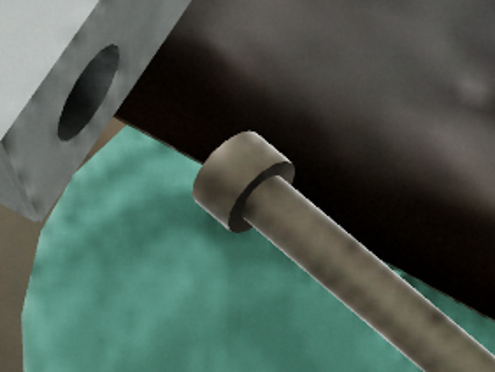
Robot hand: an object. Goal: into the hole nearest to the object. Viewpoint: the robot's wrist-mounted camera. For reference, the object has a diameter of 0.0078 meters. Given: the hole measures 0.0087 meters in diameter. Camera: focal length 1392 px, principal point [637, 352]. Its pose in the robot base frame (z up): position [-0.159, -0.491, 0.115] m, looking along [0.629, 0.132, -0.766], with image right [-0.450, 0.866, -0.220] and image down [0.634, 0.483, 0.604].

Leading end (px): [226, 167]
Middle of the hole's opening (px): [89, 93]
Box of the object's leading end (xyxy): [192, 131, 258, 202]
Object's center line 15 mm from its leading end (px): [354, 275]
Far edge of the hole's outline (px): [103, 101]
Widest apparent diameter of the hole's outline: 111 px
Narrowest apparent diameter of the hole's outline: 33 px
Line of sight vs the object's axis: 65.9 degrees
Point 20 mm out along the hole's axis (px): [315, 218]
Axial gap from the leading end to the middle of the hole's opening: 10 mm
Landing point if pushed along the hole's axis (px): [117, 107]
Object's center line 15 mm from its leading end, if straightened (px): [380, 252]
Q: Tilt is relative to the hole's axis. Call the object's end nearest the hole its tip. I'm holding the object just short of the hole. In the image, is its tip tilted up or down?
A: Up
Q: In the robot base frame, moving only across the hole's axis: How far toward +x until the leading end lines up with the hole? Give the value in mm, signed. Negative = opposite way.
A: -6
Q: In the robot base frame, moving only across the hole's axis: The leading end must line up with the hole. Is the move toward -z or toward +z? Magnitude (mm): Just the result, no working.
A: 7 mm +z
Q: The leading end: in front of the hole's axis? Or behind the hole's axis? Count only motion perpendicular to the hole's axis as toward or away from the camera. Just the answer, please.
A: Behind
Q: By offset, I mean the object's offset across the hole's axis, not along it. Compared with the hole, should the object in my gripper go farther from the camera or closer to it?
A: It should go closer to the camera.
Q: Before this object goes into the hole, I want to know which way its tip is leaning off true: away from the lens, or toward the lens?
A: Away from the lens
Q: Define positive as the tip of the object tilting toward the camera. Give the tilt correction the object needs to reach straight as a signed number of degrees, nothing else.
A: 14.3
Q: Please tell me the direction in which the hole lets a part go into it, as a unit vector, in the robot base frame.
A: [0.00, -1.00, 0.00]
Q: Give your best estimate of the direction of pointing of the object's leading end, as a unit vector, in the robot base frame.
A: [0.02, -0.95, -0.30]
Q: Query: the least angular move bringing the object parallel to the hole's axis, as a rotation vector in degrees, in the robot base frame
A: [-18, 0, -1]
